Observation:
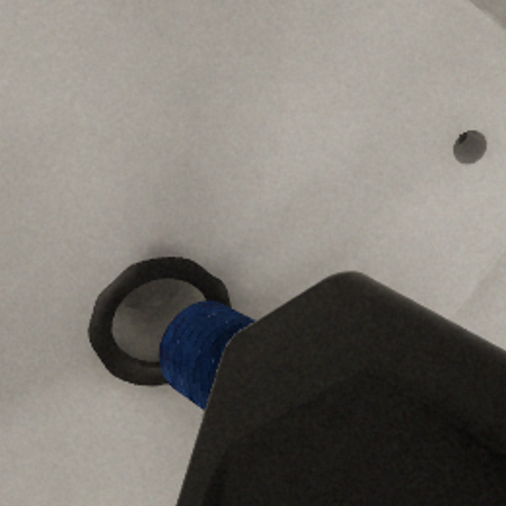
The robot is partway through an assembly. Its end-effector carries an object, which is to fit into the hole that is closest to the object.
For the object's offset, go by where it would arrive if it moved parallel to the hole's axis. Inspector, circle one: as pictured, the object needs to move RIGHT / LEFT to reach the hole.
Left
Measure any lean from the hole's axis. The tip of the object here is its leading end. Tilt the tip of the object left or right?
Right
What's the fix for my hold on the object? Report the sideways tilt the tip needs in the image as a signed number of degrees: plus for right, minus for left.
18°
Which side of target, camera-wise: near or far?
Far.
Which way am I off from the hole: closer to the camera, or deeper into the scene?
Deeper into the scene.
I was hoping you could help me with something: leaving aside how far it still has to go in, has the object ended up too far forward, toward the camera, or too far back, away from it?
back
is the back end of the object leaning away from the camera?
no
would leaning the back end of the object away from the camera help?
yes
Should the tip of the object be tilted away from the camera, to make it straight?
No
